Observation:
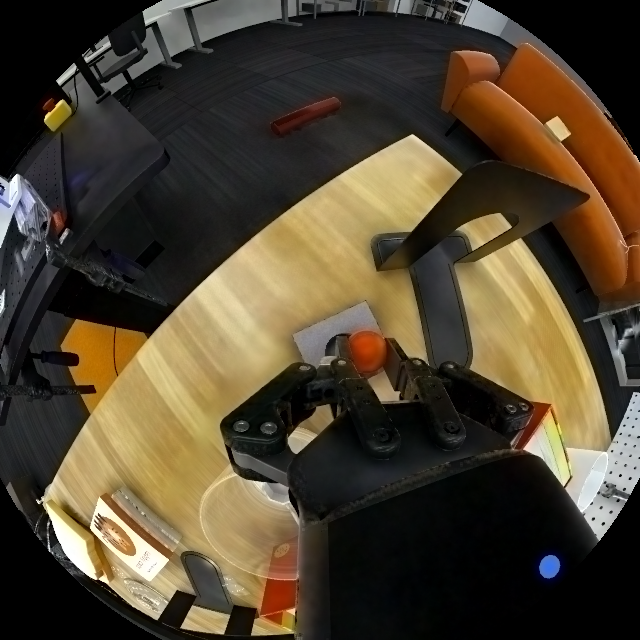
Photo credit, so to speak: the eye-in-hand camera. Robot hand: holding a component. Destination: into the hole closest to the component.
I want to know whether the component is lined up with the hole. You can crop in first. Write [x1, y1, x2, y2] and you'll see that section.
[300, 270, 430, 400]
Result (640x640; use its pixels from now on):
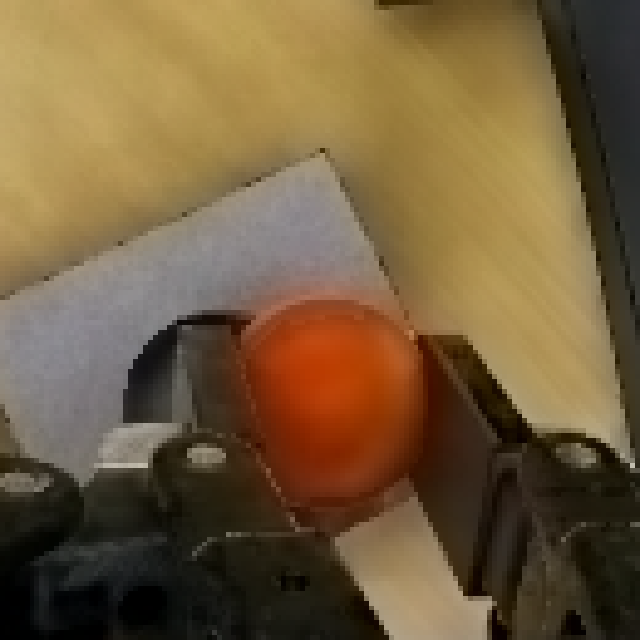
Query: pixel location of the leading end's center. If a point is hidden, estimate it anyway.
[314, 398]
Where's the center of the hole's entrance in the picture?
[223, 408]
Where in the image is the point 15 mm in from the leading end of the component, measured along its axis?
[340, 408]
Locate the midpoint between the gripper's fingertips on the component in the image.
[317, 392]
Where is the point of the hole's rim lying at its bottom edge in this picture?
[223, 509]
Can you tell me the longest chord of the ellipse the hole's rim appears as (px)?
200 px
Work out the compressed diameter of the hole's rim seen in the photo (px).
197 px
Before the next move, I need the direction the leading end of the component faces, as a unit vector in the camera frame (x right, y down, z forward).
[-0.05, 0.03, 1.00]
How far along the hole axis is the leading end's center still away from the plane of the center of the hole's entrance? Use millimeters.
Can't tell exactly when looking along the axis: probably 4 to 24 mm. A look from the side would settle it.
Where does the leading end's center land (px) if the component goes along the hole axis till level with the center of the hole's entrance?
[296, 401]
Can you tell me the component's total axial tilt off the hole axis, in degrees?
7°
